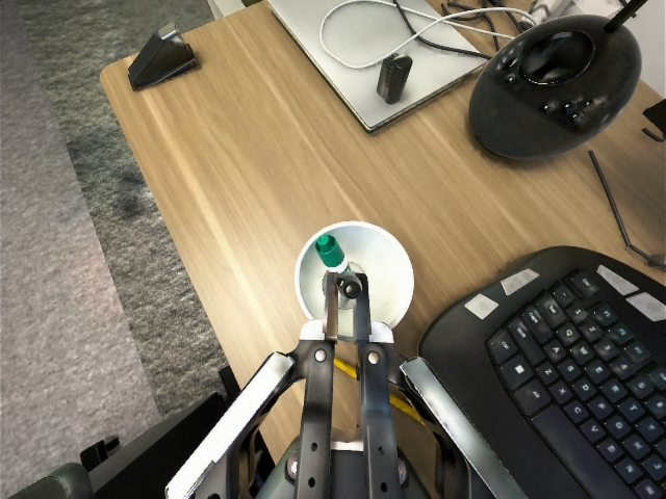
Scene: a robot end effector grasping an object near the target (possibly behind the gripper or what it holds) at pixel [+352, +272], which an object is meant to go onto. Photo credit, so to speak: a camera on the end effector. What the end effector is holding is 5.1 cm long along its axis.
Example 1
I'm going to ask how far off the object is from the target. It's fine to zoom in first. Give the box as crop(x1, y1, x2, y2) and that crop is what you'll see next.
crop(300, 230, 410, 340)
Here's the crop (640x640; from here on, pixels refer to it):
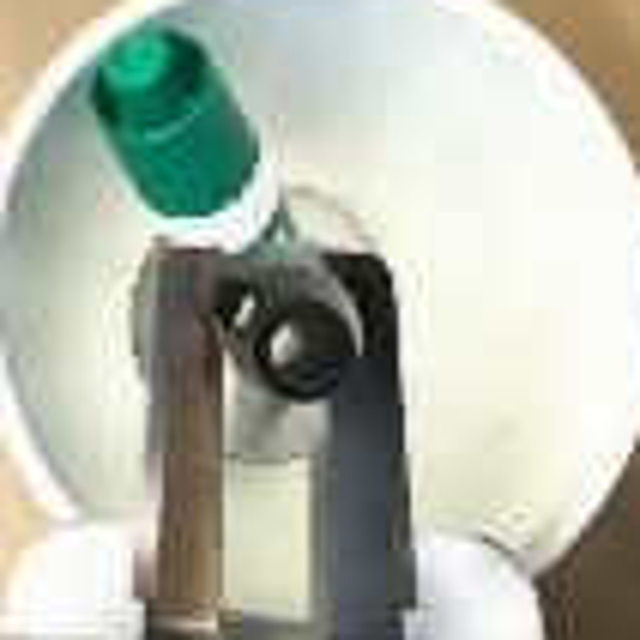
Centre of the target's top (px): (308, 250)
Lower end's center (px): (268, 298)
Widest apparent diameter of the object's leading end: 113 px
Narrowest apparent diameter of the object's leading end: 111 px
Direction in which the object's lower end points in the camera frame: [0.02, 0.08, 1.00]
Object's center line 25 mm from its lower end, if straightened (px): (285, 280)
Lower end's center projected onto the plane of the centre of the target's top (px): (256, 310)
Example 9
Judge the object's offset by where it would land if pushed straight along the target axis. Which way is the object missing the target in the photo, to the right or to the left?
It's missing it to the left.
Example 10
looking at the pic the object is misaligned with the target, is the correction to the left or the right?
to the right
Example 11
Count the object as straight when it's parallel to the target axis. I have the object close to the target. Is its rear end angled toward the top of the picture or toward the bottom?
Bottom
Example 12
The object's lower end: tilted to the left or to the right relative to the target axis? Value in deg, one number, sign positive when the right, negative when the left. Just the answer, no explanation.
1
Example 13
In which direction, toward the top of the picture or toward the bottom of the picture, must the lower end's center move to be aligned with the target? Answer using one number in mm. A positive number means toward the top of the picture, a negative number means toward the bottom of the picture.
7.7
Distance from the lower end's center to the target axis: 10.3 mm
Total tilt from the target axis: 8°
